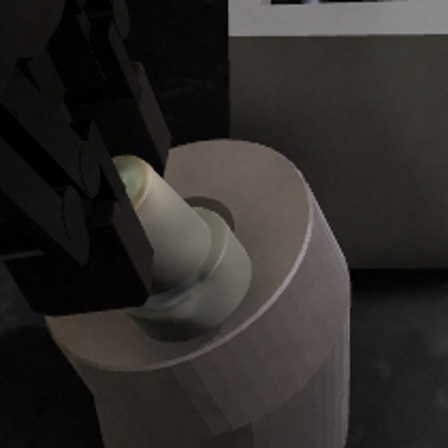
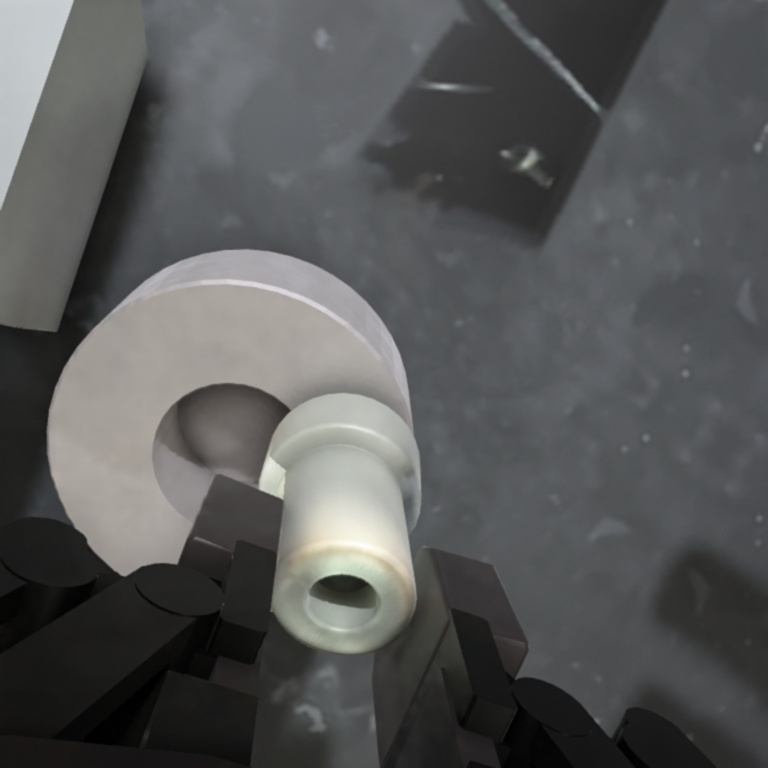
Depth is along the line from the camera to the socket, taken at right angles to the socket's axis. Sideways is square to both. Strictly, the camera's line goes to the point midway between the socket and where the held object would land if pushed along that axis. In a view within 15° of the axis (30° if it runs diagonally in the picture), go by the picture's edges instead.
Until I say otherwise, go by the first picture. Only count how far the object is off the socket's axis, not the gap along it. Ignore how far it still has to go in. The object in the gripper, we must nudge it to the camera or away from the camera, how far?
Away from the camera, 15.1 mm.

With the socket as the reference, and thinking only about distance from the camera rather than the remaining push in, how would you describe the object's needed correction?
Further from the camera

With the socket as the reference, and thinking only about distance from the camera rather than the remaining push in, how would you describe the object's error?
Closer to the camera than the target

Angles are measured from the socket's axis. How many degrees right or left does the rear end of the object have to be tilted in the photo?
3° right.

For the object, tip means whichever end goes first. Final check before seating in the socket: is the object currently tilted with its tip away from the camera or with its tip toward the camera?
It is tilted with its tip 2° toward the camera.

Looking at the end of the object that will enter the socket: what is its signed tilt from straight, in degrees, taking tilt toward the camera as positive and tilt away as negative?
2°

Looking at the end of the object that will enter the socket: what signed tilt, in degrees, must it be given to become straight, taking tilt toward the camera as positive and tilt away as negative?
-2°
